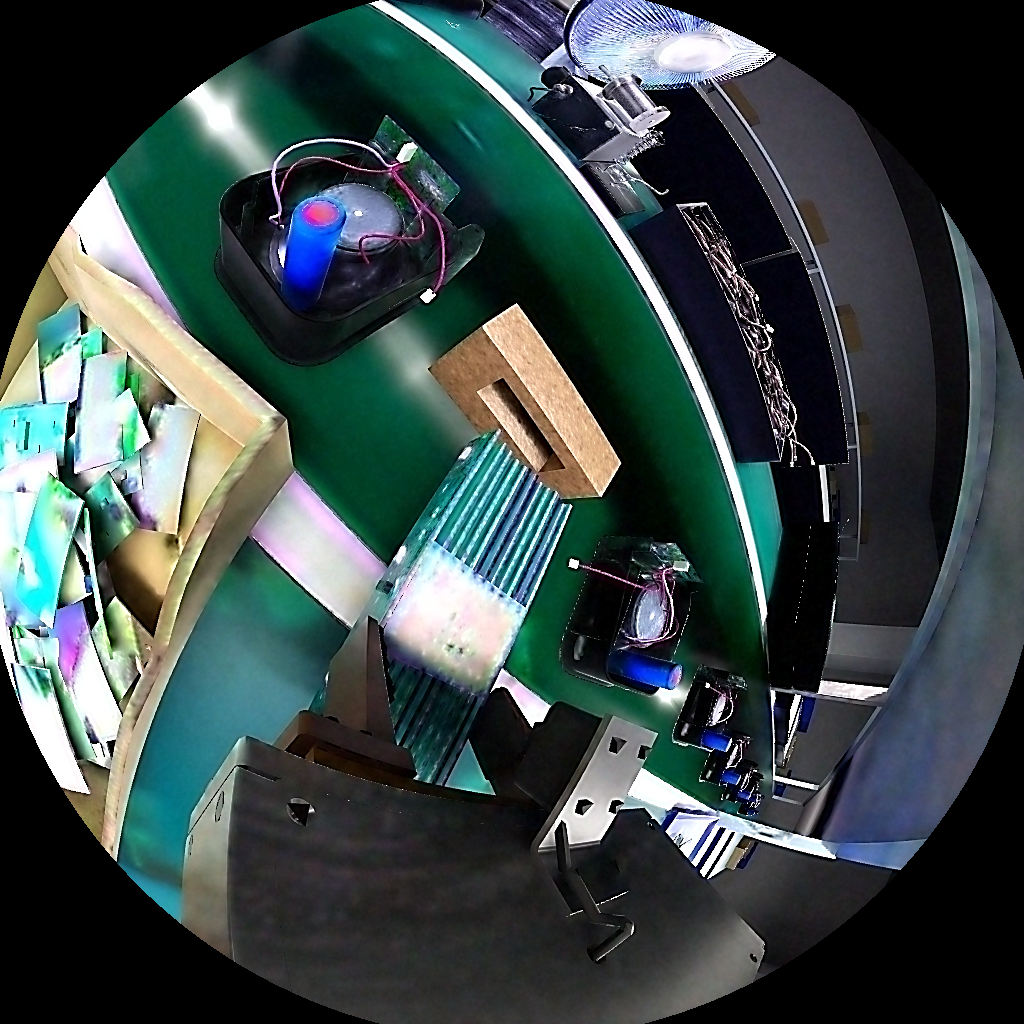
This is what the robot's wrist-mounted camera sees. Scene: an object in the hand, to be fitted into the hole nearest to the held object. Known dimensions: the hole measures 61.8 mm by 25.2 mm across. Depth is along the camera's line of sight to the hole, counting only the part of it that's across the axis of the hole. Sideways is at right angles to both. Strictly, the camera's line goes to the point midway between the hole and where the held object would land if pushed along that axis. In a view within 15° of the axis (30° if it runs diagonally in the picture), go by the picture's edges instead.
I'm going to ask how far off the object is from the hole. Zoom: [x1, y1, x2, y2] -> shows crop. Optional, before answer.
[230, 270, 700, 740]
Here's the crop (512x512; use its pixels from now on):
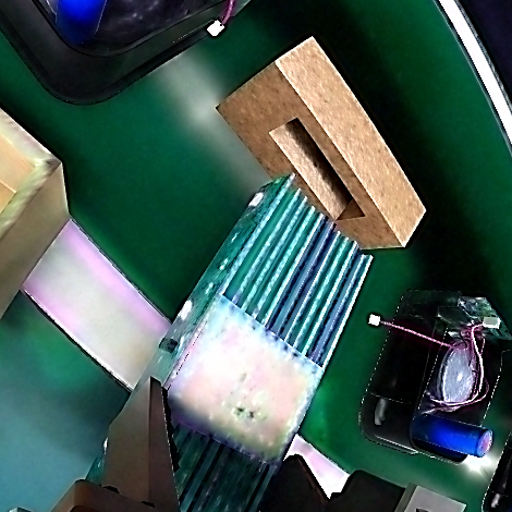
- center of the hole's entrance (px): (318,173)
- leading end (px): (319,221)
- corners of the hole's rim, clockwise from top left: (268,132), (297,117), (367,216), (335,221)
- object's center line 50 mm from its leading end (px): (273,309)
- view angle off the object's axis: 57°
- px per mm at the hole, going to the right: 2.0
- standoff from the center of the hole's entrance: 21.7 mm
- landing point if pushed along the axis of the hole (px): (342,193)
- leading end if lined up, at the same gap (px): (294,200)
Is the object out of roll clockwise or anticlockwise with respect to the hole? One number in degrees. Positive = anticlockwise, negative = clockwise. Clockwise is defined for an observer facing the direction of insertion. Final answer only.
+1
